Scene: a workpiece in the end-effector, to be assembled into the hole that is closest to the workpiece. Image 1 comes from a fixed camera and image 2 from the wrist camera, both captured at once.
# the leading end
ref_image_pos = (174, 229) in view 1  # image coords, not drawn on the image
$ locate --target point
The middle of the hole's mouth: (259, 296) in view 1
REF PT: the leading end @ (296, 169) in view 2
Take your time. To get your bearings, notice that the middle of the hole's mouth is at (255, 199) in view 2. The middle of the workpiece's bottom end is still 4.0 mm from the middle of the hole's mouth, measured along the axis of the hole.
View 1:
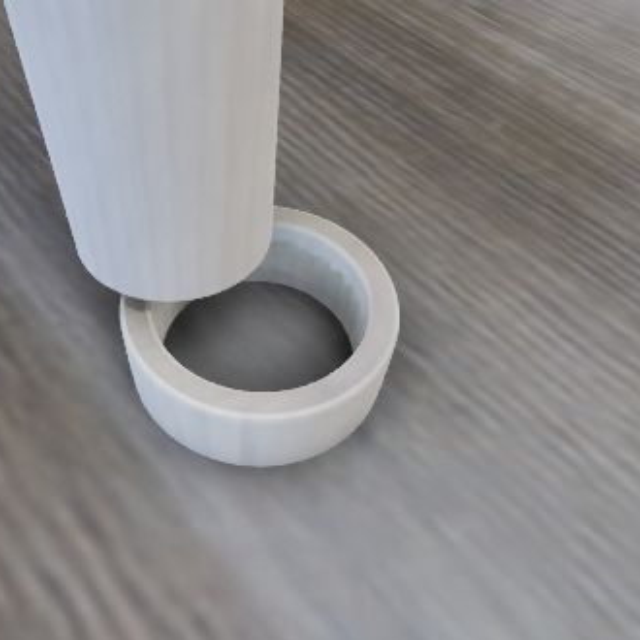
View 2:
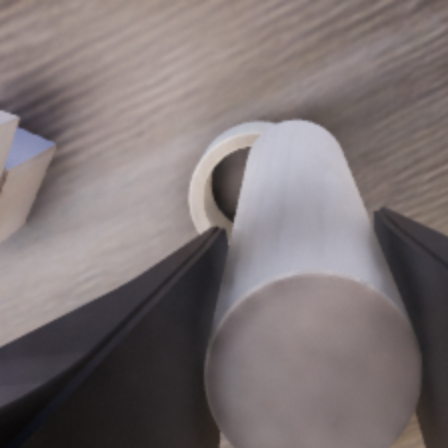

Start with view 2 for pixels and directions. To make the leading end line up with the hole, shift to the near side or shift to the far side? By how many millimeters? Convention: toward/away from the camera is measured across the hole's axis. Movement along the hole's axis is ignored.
12.1 mm to the far side
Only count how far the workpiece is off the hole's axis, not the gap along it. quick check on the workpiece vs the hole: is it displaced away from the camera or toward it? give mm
toward the camera, 12.1 mm
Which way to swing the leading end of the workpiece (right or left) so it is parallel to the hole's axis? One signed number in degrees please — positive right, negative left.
2
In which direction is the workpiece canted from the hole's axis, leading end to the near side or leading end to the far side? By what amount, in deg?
0 degrees
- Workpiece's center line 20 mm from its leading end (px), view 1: (161, 110)
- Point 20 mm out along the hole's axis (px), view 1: (264, 191)
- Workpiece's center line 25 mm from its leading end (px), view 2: (298, 199)
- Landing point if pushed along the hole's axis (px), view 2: (296, 165)
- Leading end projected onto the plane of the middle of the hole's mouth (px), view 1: (177, 247)
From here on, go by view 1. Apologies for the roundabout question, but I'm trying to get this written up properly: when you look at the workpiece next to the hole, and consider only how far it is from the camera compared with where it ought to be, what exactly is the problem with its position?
It's too far from the camera
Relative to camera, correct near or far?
Near
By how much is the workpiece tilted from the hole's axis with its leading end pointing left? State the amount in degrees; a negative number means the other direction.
0
